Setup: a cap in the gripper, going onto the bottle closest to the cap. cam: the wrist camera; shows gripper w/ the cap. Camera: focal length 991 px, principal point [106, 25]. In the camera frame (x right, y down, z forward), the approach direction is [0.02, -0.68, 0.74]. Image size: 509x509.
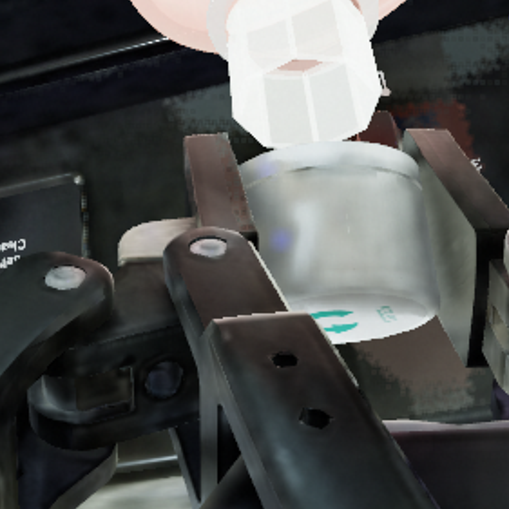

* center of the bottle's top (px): [305, 104]
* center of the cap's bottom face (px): [320, 179]
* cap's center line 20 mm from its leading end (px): [338, 299]
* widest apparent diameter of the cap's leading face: 194 px
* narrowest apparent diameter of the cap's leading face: 74 px
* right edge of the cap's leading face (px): [419, 168]
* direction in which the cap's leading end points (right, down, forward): [-0.02, -0.85, 0.53]
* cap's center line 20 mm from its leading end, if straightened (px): [338, 284]
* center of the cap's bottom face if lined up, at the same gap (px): [318, 180]
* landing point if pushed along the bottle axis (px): [307, 103]

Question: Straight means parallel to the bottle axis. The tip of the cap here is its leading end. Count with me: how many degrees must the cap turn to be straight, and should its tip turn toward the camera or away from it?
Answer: 15 degrees, away from the camera.

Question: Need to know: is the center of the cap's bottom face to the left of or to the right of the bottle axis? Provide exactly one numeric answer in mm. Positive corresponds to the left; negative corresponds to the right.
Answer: -0.4
